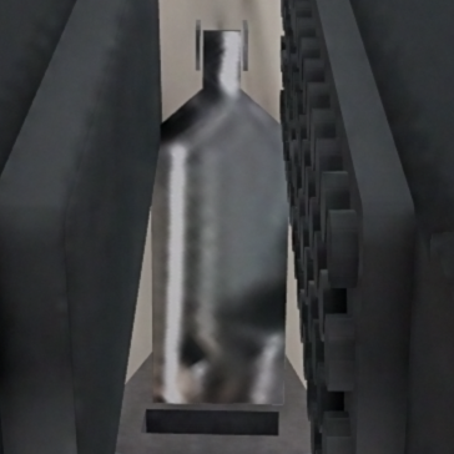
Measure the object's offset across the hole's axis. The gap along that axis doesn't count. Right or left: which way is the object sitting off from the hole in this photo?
right
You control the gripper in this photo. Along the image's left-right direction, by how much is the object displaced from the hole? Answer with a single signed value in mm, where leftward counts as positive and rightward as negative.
-0.7 mm
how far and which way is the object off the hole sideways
0.7 mm right
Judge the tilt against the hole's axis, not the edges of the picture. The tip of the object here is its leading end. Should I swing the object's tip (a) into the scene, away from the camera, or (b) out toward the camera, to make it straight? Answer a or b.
b
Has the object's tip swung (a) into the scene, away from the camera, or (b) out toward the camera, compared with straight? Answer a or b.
a
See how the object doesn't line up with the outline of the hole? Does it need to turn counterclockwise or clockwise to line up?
clockwise
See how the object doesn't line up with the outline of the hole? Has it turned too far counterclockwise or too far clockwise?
counterclockwise
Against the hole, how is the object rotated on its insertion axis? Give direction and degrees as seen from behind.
Anticlockwise 3°
